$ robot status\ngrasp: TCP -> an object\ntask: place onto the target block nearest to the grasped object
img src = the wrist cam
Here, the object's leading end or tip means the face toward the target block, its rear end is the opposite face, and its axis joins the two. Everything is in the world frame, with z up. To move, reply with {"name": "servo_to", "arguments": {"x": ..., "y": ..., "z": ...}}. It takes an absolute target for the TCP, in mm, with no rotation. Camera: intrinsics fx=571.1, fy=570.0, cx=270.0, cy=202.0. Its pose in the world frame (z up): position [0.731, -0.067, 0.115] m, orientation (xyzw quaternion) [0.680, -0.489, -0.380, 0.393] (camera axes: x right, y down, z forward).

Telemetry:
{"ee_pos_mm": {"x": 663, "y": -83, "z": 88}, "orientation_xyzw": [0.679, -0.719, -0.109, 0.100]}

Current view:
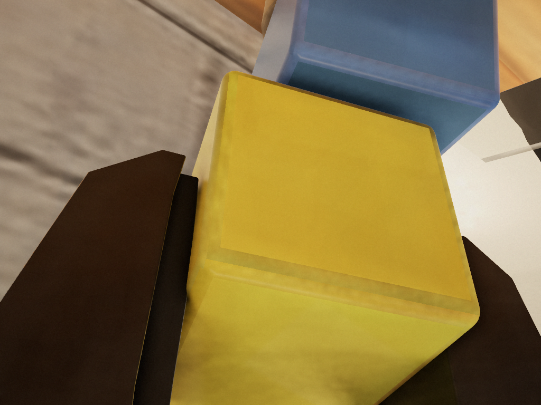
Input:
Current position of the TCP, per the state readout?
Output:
{"x": 663, "y": -83, "z": 88}
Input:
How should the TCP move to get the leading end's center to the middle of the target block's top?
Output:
{"name": "servo_to", "arguments": {"x": 664, "y": -92, "z": 76}}
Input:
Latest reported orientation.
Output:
[0.679, -0.719, -0.109, 0.100]
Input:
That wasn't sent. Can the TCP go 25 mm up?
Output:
{"name": "servo_to", "arguments": {"x": 663, "y": -83, "z": 113}}
